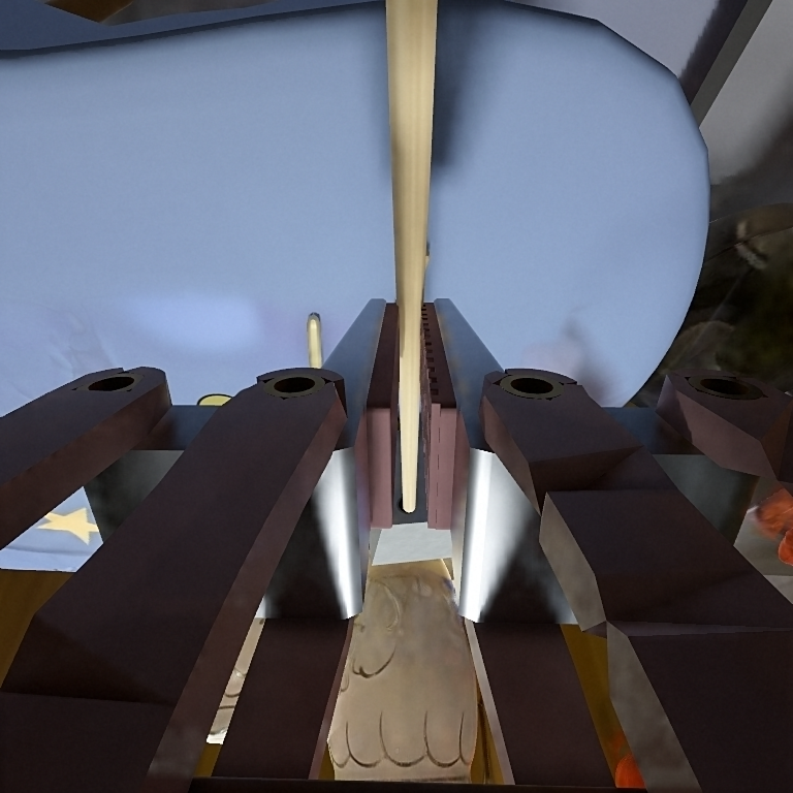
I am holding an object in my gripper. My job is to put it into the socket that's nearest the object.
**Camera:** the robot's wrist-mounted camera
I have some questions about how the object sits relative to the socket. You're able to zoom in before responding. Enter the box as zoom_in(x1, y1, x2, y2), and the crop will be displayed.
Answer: zoom_in(340, 450, 450, 560)
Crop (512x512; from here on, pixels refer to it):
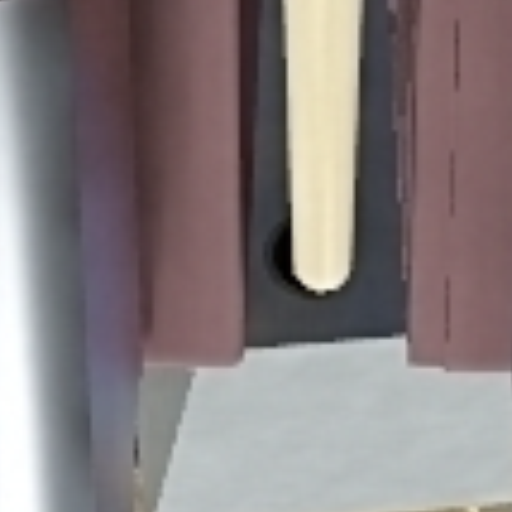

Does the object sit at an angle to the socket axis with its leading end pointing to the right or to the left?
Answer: right

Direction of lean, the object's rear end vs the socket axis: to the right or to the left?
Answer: left

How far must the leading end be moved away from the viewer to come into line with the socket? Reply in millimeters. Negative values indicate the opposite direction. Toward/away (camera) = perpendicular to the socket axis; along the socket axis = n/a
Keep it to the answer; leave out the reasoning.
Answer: 6

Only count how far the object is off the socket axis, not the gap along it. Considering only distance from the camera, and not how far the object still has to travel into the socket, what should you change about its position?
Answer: Move it farther from the camera

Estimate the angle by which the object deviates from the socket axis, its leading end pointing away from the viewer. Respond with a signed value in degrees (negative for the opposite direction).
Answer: 6

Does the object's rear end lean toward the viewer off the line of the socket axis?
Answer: yes
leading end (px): [322, 266]
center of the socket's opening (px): [307, 256]
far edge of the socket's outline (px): [318, 225]
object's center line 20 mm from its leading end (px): [322, 172]
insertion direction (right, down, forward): [-0.14, 0.64, 0.76]
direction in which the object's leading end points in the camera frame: [0.02, 0.60, 0.80]
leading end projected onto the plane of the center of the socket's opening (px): [305, 314]
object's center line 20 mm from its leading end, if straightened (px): [359, 161]
